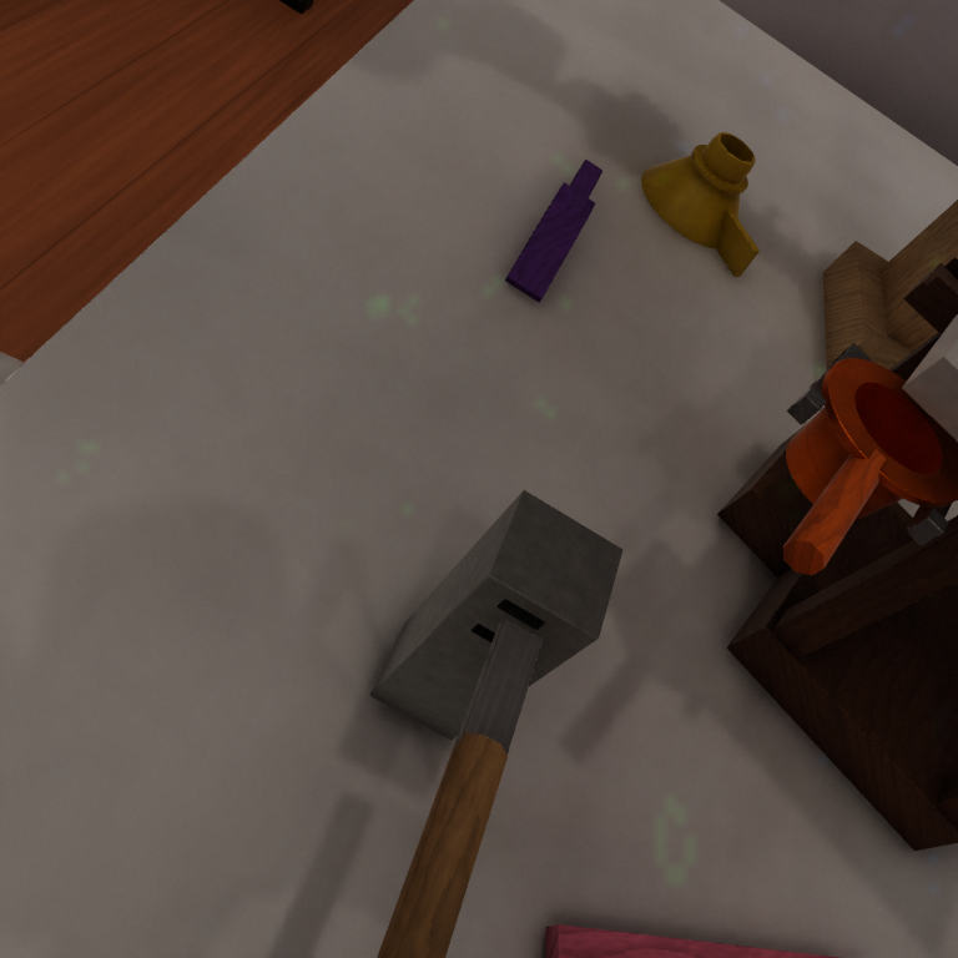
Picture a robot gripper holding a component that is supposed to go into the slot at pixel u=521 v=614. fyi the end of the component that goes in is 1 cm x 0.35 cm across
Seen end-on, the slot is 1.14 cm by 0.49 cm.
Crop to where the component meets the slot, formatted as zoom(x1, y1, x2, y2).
zoom(440, 500, 710, 770)
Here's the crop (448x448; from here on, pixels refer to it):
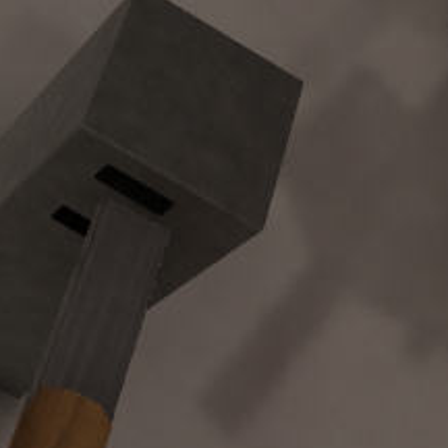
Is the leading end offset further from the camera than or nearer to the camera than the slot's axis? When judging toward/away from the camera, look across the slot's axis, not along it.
nearer
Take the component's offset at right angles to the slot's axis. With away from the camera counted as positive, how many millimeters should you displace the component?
6.0 mm
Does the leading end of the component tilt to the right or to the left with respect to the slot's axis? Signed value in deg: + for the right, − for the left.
-1
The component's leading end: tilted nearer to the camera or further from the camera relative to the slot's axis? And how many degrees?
0°
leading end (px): (134, 217)
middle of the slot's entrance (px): (134, 190)
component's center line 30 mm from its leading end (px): (64, 424)
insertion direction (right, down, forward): [0.32, -0.69, 0.65]
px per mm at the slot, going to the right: 7.1
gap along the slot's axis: 7.9 mm
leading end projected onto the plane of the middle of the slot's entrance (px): (150, 171)
